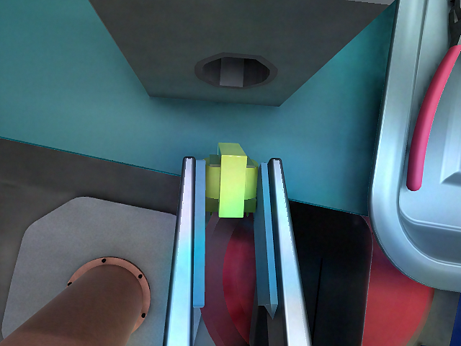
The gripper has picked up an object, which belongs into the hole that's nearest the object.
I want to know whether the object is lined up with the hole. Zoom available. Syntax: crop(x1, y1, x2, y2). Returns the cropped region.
crop(120, 0, 370, 250)
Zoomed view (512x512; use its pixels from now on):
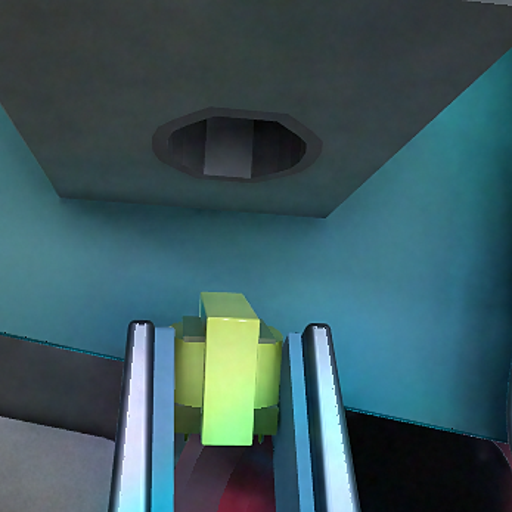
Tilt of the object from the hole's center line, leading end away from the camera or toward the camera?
toward
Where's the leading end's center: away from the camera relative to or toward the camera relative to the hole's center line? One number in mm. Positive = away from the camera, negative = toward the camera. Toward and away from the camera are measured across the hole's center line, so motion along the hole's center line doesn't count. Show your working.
Leading end at (227, 303), hole at (235, 151)
Gap along the axis ≈ 24.9 mm
Pushed straight in, it lands at (235, 156)
Its miss has a component of 4.7 px away from the camera
Scale that way ≈ 1.96 px/mm
Offset = 4.7 / 1.96 = 2.4 mm
Answer: +2.4
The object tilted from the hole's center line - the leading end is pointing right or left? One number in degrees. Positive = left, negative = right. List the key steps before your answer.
Leading end at (227, 303)
20 mm back along its center line: (221, 416)
If it were straight, that would be at (220, 423)
The difference has a component of 0.6 px right
At about 5.85 px/mm, that's 0.6 / 5.85 = 0.1 mm
Its back end leans asin(0.1 / 20) = 0° that way
Answer: 0
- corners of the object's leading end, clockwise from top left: (200, 291), (242, 292), (260, 318), (207, 317)
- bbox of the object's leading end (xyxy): [200, 291, 260, 318]
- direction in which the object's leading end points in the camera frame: [0.05, -0.97, -0.24]
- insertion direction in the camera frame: [0.06, -1.00, 0.02]
